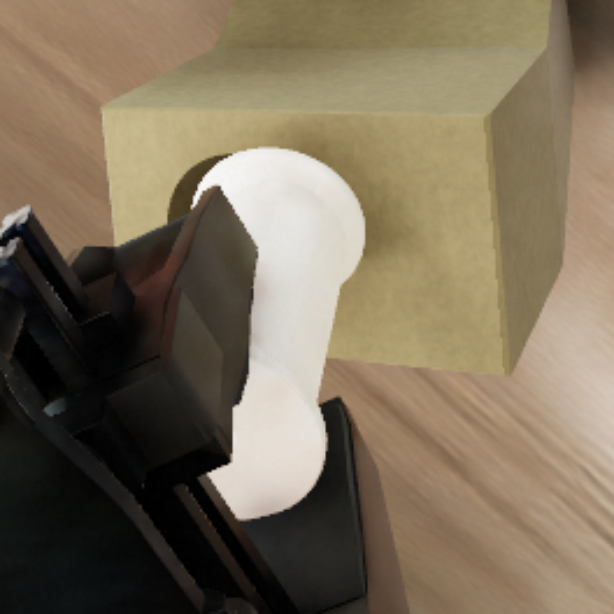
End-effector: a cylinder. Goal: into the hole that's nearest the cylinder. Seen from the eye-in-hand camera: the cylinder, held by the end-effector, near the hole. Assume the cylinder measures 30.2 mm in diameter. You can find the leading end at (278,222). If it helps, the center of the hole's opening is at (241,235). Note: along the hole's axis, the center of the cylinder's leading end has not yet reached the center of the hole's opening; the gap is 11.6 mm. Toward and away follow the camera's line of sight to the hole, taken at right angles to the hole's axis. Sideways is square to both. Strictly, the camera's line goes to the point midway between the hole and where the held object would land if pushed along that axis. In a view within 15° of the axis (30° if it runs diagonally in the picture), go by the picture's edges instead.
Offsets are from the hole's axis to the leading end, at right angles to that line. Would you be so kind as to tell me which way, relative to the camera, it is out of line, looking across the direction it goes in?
Toward the camera
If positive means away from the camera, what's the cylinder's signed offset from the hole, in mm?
-14.6 mm
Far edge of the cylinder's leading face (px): (223,269)
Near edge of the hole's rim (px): (295,186)
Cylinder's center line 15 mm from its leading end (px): (262,277)
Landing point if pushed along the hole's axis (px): (302,200)
